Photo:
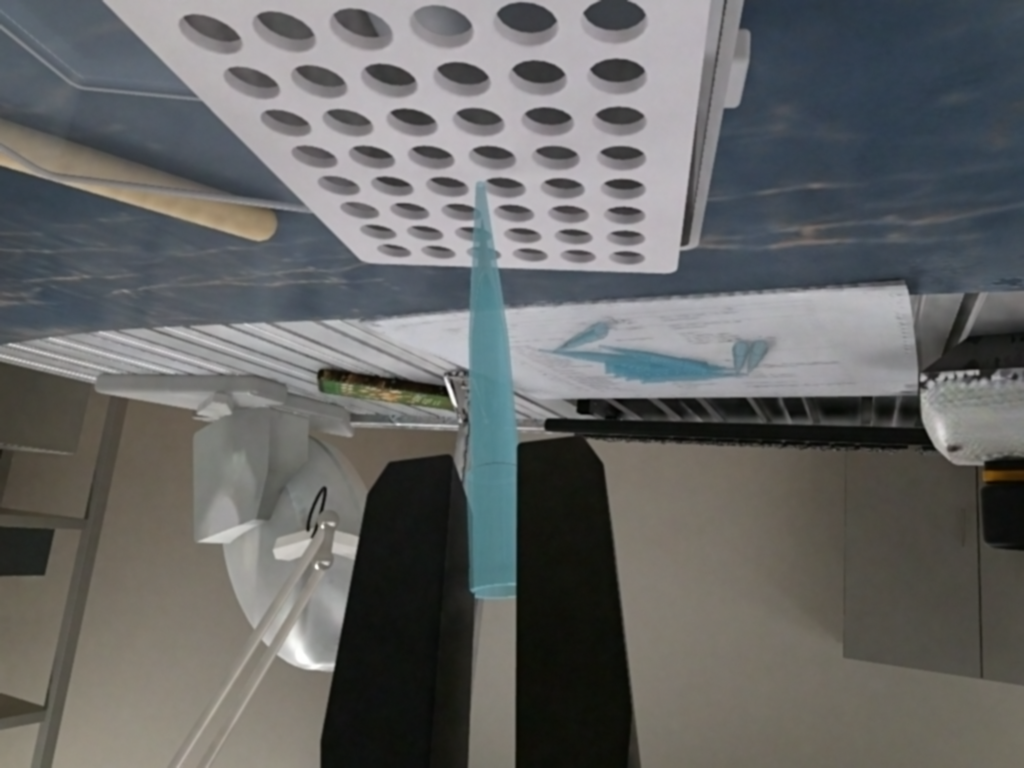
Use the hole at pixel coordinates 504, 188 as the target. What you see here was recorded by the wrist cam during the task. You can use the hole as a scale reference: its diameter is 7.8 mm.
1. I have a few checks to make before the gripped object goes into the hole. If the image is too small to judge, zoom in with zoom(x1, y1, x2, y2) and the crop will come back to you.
zoom(310, 80, 600, 370)
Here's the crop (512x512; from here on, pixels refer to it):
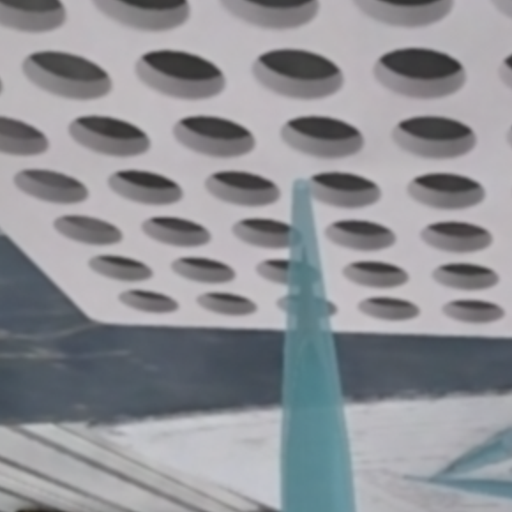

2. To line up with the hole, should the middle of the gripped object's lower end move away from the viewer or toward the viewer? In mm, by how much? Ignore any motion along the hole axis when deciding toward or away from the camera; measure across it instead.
4.3 mm away

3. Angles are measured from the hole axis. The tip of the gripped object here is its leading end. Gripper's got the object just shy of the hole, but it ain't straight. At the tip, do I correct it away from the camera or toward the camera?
Toward

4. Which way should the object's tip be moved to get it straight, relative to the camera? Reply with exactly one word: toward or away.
toward

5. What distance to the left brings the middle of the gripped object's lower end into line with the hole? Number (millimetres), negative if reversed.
-4.3

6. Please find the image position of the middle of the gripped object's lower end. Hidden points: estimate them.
(300, 184)

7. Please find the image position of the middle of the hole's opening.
(342, 191)

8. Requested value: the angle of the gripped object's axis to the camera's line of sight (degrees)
48

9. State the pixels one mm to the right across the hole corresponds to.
9.8

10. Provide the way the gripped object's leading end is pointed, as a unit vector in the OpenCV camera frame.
[-0.06, -0.89, 0.45]

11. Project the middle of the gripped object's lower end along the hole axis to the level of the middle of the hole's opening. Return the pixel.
(302, 166)

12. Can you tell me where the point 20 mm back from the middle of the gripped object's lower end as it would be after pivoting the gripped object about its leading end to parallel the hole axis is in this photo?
(277, 378)
